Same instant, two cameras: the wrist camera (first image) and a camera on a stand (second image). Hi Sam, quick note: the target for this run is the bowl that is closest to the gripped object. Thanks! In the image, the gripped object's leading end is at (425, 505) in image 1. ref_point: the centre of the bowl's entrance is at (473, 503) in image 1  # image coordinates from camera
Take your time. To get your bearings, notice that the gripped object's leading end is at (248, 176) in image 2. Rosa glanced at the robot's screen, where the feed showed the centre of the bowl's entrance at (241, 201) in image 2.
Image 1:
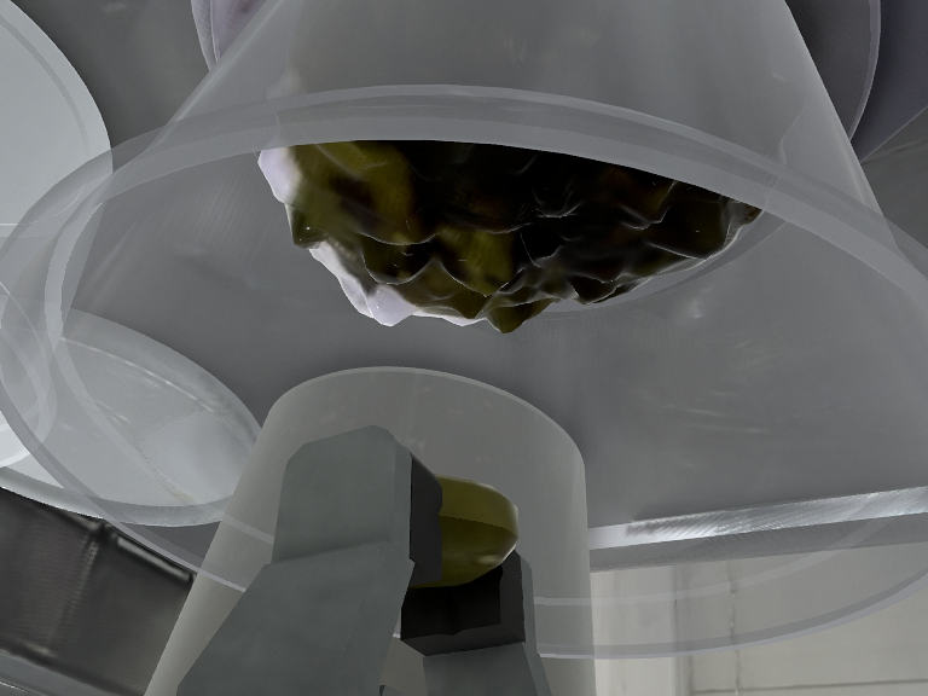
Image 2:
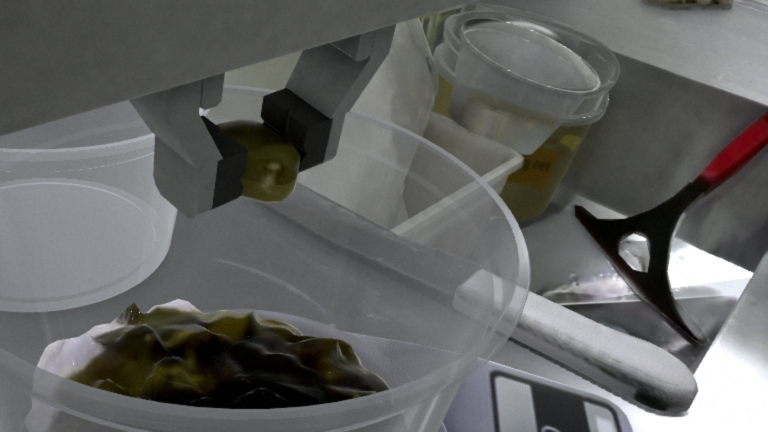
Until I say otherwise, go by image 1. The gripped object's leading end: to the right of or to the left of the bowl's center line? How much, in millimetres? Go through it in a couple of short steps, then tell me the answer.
Leading end at (425, 505), bowl at (473, 503)
Gap along the axis ≈ 3.2 mm
Pushed straight in, it lands at (428, 487)
Its miss has a component of 47.4 px to the left
Scale that way ≈ 6.13 px/mm
Offset = 47.4 / 6.13 = 7.7 mm
Answer: 7.7 mm left
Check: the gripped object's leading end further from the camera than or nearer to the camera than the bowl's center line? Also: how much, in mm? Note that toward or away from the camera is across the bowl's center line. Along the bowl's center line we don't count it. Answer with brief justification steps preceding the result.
Image 1: leading end at (425, 505), bowl at (473, 503)
Image 2: leading end at (248, 176), bowl at (241, 201)
Let g be the gap along the axis, d the offset away from image 1's camera, and s the offset to the right in image 1
s ≈ -7.7 mm
In image 1 it looks 1.4 mm out along the axis: 0.9 g + 0.44 d + 0.01 s = 1.4
In image 2 it looks 1.4 mm across the axis (right is positive): -0.97 d + 0.22 s = 1.4
Solving: g = 3.2 mm, d = -3.2 mm
Answer: 3.2 mm nearer
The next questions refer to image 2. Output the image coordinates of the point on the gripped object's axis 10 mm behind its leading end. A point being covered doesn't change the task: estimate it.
(253, 145)
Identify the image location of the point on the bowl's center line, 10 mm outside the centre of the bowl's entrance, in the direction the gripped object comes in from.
(244, 167)
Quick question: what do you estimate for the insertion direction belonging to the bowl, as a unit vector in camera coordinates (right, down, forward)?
[-0.17, 0.85, 0.51]
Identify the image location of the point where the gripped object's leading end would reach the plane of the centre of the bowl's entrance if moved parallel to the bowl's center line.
(247, 186)
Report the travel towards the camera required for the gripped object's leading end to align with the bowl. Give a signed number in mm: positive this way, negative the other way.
+8.3
